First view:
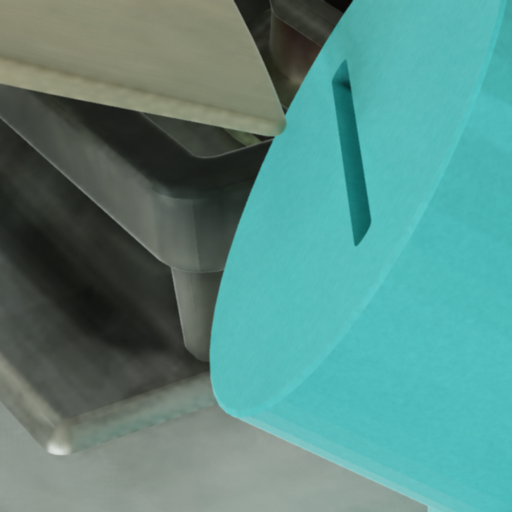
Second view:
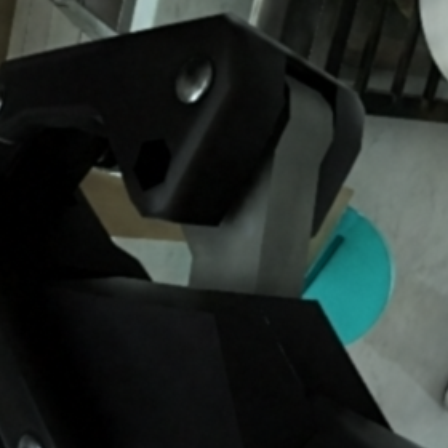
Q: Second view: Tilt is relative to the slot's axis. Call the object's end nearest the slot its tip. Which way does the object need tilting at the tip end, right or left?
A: Left
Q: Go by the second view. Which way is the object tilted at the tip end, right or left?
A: Right
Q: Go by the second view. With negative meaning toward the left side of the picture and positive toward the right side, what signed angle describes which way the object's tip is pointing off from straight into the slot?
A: +15°
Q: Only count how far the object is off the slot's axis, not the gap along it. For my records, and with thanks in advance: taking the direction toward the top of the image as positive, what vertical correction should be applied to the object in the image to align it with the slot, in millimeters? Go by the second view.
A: -26.4 mm
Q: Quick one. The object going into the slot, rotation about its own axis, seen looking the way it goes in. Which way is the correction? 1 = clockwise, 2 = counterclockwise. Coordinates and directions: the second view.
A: 1
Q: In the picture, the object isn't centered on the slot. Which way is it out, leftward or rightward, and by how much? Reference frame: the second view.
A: Rightward, 13.5 mm
